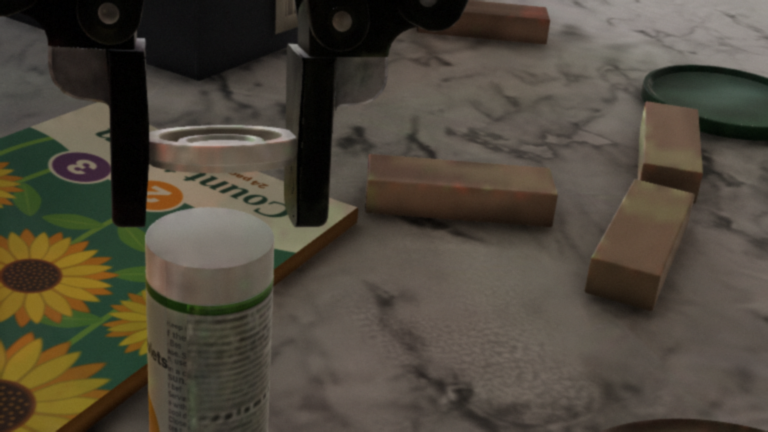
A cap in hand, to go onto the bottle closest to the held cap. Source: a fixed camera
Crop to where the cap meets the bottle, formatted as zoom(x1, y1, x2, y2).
zoom(80, 80, 340, 340)
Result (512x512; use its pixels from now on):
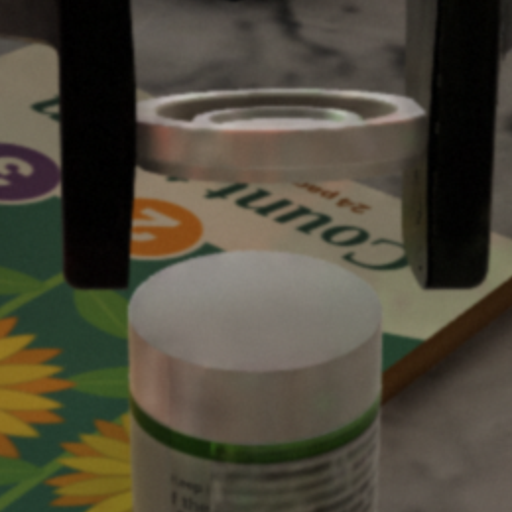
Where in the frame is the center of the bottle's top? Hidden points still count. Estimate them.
(257, 307)
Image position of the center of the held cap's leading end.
(278, 160)
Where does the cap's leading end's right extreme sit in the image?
(421, 158)
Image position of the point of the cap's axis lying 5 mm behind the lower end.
(277, 115)
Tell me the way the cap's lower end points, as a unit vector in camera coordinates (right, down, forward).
[-0.01, 0.98, 0.21]
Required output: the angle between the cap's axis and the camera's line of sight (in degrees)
80.7
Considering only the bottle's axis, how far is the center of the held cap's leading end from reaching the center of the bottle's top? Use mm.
19.8 mm
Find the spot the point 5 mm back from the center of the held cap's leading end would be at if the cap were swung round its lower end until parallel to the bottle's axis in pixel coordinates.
(279, 119)
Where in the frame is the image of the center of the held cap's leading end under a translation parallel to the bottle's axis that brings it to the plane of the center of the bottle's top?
(275, 316)
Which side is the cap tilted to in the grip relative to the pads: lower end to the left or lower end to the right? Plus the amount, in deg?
1.4° right
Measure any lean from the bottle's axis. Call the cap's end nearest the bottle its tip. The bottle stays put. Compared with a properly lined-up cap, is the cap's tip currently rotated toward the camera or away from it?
The tip is rotated 16.3° toward the camera.
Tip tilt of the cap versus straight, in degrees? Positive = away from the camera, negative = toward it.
-16.3°
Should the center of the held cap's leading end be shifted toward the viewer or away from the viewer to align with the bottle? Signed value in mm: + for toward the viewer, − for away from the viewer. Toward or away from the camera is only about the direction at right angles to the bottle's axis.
-2.1
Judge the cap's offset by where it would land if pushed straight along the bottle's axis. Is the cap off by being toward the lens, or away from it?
Toward the lens, 2.1 mm.
